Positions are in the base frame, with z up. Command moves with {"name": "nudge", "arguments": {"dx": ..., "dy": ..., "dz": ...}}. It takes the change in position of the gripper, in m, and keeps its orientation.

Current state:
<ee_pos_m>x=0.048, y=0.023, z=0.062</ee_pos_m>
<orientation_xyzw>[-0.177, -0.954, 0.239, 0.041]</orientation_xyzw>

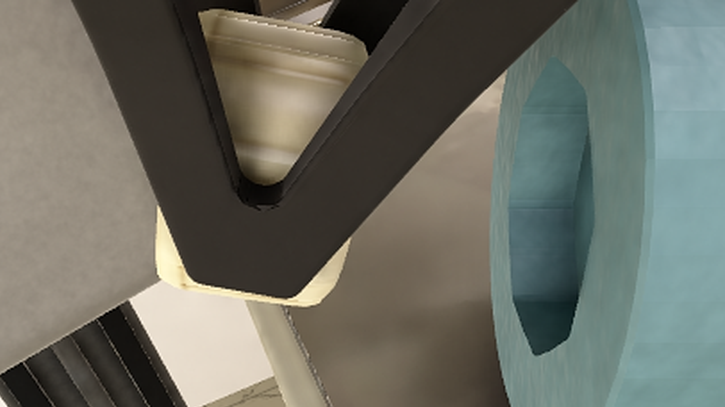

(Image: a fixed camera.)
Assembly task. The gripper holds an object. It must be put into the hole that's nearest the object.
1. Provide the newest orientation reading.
[-0.177, -0.954, 0.239, 0.041]
